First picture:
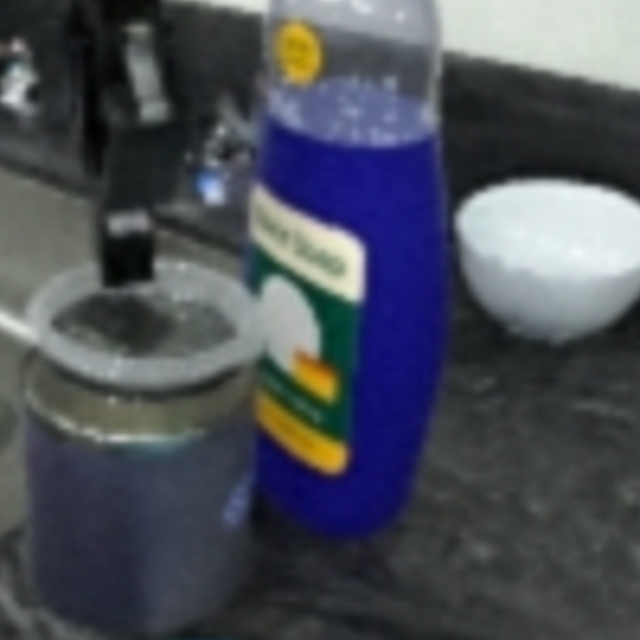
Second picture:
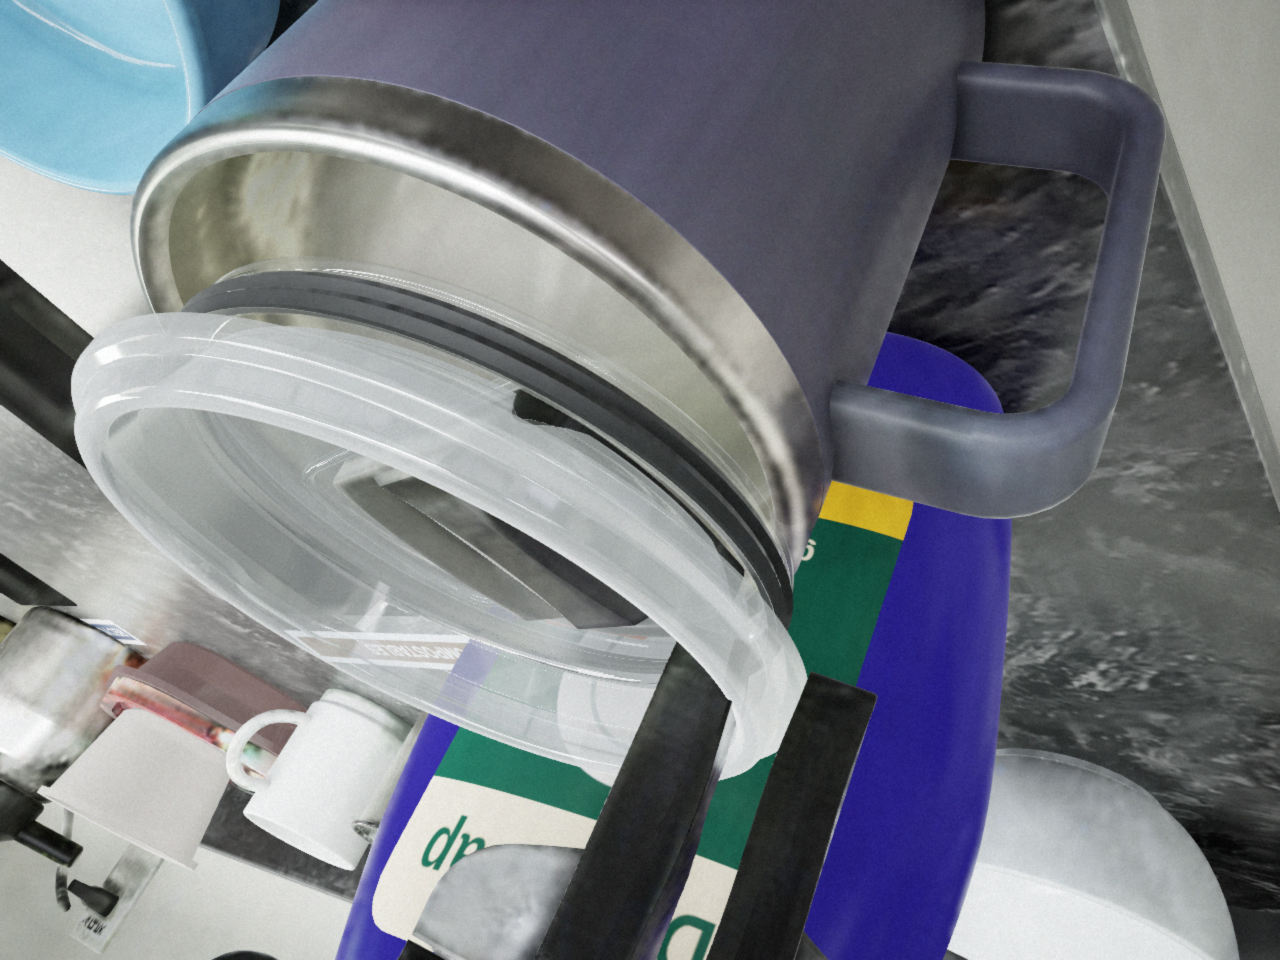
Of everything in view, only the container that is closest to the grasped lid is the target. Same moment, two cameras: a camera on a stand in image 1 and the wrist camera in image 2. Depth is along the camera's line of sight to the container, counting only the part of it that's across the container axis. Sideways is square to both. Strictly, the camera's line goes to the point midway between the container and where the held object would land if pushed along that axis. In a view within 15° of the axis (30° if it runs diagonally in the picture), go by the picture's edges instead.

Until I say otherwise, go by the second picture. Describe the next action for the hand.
Tilt the grasped lid's rear end 3° left and 2° toward the camera, pivoting on its leading end. Move the grasped lid 7 mm left. Then push it straight in.
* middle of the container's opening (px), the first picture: [140, 368]
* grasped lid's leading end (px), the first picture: [144, 351]
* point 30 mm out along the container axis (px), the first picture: [140, 298]
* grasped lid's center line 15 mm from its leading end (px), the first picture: [146, 316]
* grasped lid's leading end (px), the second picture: [490, 489]
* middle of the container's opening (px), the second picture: [454, 441]
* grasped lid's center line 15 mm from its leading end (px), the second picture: [434, 593]
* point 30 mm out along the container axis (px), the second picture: [322, 646]
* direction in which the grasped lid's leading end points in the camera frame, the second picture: [0.36, -0.80, 0.47]
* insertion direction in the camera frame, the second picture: [0.39, -0.77, 0.51]
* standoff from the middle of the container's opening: 3 mm
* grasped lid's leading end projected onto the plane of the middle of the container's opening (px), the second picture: [502, 469]
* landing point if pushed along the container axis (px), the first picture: [144, 359]

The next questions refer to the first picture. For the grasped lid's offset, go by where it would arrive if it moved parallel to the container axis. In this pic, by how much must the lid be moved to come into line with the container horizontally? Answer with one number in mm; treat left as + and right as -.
+1 mm

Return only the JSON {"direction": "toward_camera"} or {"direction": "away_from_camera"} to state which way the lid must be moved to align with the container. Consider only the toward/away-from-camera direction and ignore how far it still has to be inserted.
{"direction": "toward_camera"}

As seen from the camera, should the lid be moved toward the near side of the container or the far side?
near
